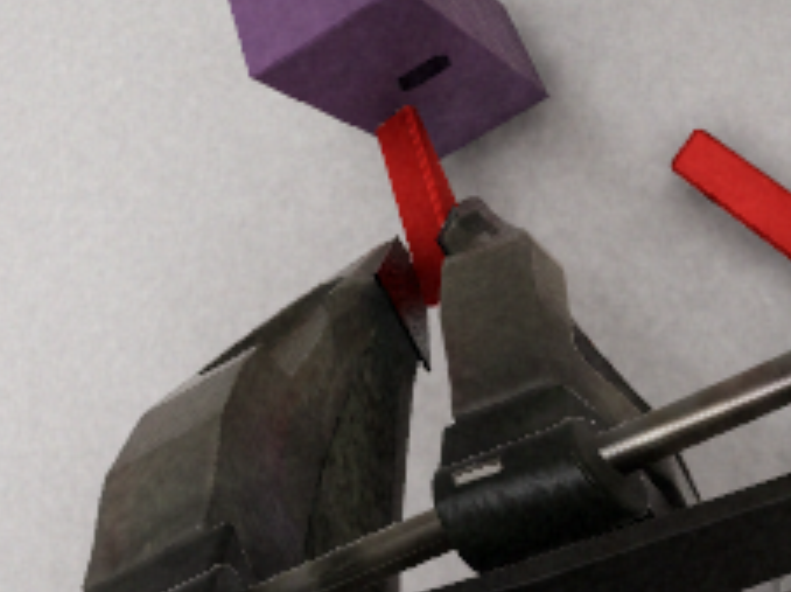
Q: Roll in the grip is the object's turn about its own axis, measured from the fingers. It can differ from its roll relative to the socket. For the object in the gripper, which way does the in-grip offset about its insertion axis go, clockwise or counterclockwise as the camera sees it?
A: counterclockwise
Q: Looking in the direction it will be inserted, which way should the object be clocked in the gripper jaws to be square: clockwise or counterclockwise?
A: Clockwise
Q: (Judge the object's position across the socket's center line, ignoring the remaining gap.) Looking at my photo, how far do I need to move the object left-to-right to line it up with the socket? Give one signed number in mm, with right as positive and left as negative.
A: +9.6 mm
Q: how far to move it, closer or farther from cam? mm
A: closer, 8.3 mm
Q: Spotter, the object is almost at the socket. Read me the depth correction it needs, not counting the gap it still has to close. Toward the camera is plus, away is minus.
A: +8.3 mm
